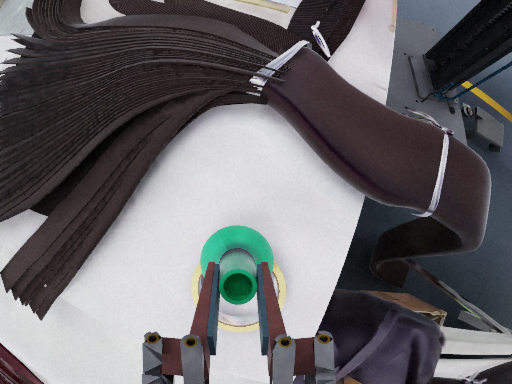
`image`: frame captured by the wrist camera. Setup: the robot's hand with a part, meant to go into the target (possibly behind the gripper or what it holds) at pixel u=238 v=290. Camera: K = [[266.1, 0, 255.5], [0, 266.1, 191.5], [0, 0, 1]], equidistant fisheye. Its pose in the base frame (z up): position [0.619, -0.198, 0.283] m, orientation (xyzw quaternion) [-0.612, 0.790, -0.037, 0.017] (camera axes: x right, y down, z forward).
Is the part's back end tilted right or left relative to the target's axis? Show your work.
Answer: Leading end at (237, 261)
50 mm back along its center line: (237, 273)
If it were straight, that would be at (233, 273)
The difference has a component of 4.3 px right
At about 1.32 px/mm, that's 4.3 / 1.32 = 3.3 mm
Its back end leans asin(3.3 / 50) = 4° that way, so its leading end points left
Answer: Right
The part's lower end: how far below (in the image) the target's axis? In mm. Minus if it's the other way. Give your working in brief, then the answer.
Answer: Leading end at (237, 261), target at (238, 290)
Gap along the axis ≈ 10.3 mm
Pushed straight in, it lands at (237, 259)
Its miss has a component of 31.2 px up in the image
Scale that way ≈ 0.97 px/mm
Offset = 31.2 / 0.97 = 32.2 mm
Answer: -32.2
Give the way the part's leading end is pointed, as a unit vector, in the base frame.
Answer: [0.02, 0.06, -1.00]
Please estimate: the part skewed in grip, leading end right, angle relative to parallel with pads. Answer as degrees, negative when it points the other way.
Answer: -1
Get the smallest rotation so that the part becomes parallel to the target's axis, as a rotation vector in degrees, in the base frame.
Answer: [-4, 1, 0]
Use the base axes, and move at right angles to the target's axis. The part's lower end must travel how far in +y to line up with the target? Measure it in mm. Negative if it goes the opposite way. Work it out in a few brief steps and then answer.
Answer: Move right ≈ 0.5 mm, along [-0.25, -0.97, 0.00]
Move down in the image ≈ 32.2 mm, along [-0.97, 0.25, 0.00]
y: 0.5 × -0.97 + 32.2 × 0.25 = 7.6 mm
Answer: 7.6
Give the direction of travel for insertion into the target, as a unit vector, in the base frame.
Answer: [0.00, 0.00, -1.00]
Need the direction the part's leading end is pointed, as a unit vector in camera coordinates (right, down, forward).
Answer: [-0.08, 0.07, 0.99]
